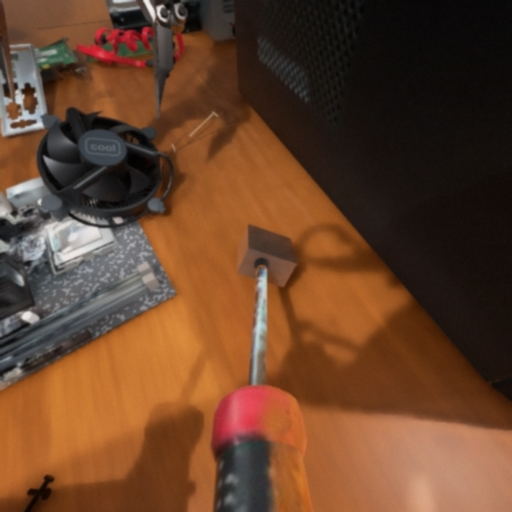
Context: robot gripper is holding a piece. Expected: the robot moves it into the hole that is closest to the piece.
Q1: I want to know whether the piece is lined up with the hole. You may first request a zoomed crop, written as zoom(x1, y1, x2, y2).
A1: zoom(210, 220, 310, 320)
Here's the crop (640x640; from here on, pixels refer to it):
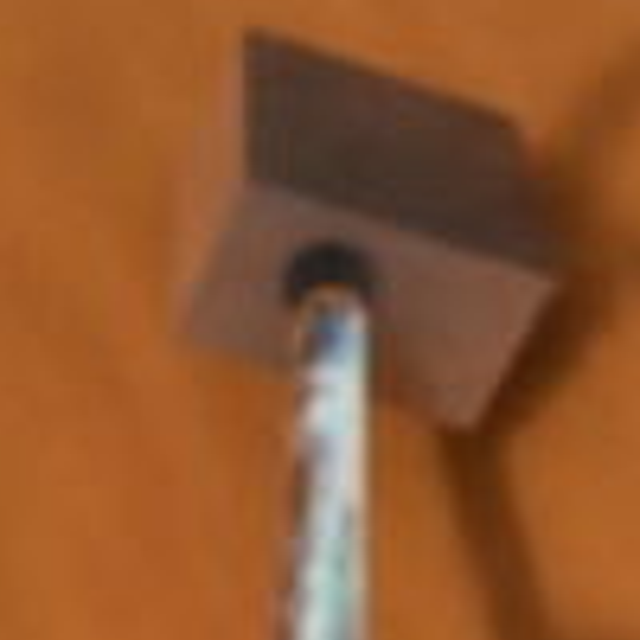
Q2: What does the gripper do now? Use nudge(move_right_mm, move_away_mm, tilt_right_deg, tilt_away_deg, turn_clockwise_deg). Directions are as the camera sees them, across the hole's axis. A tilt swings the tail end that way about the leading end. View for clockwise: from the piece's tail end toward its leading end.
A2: nudge(0.2, -0.4, 1, 4, 0)
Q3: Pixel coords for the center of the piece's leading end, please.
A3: [331, 307]
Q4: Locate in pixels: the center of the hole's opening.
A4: [331, 284]
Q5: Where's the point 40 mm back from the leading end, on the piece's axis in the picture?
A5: [345, 566]
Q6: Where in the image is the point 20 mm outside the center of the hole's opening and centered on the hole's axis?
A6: [341, 406]
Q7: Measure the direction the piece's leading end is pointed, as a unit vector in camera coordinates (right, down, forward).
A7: [-0.01, -0.49, 0.87]
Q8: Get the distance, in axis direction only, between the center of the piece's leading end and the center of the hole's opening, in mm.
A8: 4 mm
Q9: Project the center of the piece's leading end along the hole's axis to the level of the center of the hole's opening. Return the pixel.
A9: [329, 287]
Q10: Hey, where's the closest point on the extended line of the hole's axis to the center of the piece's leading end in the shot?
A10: [332, 304]
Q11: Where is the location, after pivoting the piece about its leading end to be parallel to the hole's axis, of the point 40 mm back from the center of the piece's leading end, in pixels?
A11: [353, 589]
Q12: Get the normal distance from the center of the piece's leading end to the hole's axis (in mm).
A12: 0 mm
